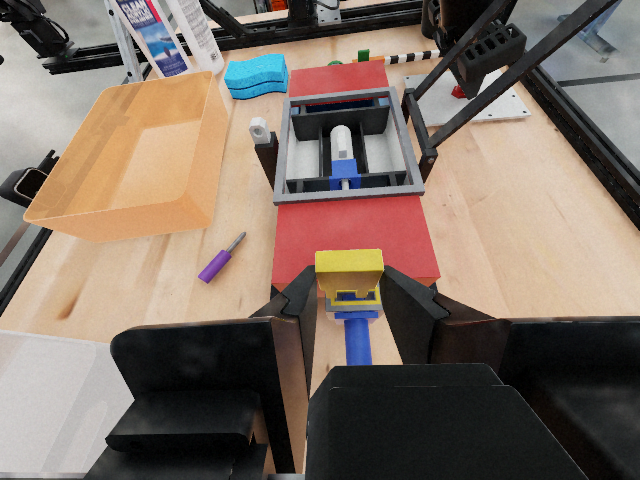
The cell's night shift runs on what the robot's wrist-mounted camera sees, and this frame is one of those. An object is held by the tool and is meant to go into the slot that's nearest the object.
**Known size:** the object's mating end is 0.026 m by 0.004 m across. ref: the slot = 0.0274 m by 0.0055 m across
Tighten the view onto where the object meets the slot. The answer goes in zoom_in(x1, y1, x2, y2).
zoom_in(310, 240, 410, 340)
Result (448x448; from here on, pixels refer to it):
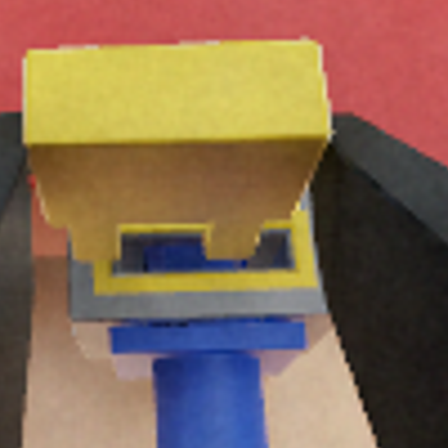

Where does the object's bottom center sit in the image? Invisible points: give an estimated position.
(161, 253)

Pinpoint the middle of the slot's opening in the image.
(201, 251)

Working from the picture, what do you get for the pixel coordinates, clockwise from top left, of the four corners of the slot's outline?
(109, 233), (291, 227), (296, 270), (111, 275)

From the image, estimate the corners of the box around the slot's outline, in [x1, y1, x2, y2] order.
[109, 227, 296, 275]

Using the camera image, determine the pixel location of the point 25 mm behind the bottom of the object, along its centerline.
(165, 202)

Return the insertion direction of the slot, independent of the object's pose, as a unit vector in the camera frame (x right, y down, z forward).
[0.10, 0.46, 0.88]

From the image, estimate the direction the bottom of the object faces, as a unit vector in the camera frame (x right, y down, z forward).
[0.08, 0.49, 0.87]

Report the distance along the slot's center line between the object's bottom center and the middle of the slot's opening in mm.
Unclear when looking along the axis: about 0 to 10 mm. A look from the side would settle it.

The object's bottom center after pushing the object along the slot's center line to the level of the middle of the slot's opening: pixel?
(161, 260)

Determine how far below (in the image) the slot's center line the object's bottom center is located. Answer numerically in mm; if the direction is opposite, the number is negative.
+1

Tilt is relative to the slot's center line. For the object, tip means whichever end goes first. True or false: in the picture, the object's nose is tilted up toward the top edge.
False

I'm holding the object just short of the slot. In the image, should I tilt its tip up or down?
Up
